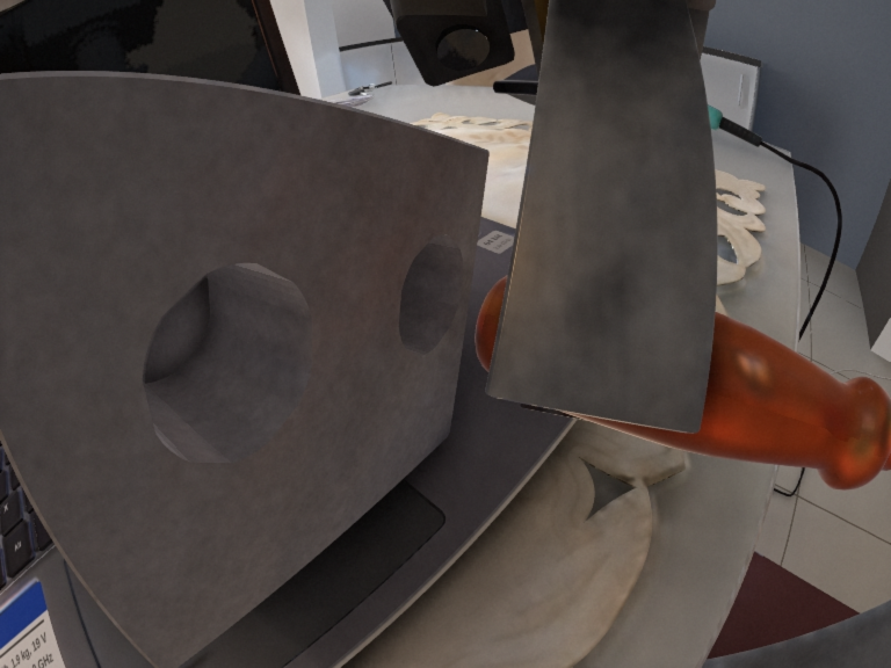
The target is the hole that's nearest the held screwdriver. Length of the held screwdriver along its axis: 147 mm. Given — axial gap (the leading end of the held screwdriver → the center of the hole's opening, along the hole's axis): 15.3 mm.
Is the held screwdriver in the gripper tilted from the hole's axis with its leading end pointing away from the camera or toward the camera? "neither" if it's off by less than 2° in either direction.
neither

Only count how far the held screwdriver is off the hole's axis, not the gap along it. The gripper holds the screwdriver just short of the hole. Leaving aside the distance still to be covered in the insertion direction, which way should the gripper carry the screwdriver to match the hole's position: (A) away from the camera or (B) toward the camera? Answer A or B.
A
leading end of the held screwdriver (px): [485, 317]
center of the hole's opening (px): [434, 296]
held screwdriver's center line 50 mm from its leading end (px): [800, 416]
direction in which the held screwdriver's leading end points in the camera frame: [-0.87, -0.28, 0.41]
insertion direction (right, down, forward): [-0.87, -0.27, 0.41]
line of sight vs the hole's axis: 63°
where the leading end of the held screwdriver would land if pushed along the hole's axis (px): [401, 294]
